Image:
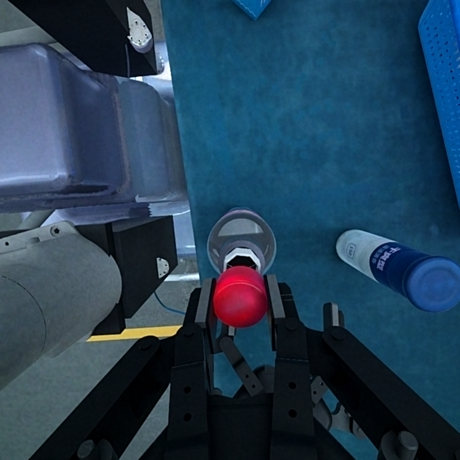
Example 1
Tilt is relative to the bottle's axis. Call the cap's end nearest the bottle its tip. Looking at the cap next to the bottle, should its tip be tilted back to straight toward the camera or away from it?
Its tip should be tilted back away from the camera.
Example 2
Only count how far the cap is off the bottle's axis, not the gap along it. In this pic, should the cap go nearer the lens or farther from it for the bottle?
Nearer
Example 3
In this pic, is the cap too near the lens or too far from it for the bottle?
Too far
